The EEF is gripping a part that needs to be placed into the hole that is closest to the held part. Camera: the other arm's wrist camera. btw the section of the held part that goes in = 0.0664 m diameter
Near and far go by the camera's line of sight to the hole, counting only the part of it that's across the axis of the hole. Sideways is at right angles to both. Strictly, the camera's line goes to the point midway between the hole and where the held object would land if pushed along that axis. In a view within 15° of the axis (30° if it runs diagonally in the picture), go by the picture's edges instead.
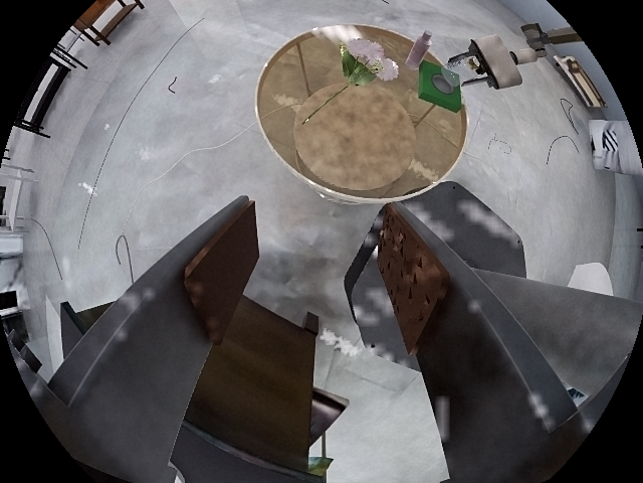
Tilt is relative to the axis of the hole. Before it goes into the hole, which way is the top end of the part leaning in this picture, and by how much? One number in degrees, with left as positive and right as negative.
-18.8°
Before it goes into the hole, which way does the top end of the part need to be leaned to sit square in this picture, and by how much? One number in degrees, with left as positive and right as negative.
18.8°
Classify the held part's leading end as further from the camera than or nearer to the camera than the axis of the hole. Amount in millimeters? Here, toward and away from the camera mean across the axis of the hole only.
Unclear from this view: probably between 11.0 mm nearer and 10.0 mm further. A closer look or another angle would help.
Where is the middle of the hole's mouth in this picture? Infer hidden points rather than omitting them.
(443, 83)
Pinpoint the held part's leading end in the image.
(448, 76)
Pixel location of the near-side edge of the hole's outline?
(438, 89)
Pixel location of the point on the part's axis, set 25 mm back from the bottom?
(455, 73)
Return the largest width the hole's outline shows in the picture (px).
24
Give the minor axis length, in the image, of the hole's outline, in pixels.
14
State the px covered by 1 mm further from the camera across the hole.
0.2
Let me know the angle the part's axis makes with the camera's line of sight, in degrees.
67.7
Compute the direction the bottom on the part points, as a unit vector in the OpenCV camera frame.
[-0.40, -0.02, 0.92]
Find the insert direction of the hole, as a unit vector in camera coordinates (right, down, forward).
[0.00, -0.01, 1.00]
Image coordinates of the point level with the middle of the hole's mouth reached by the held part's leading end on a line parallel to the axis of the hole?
(443, 83)
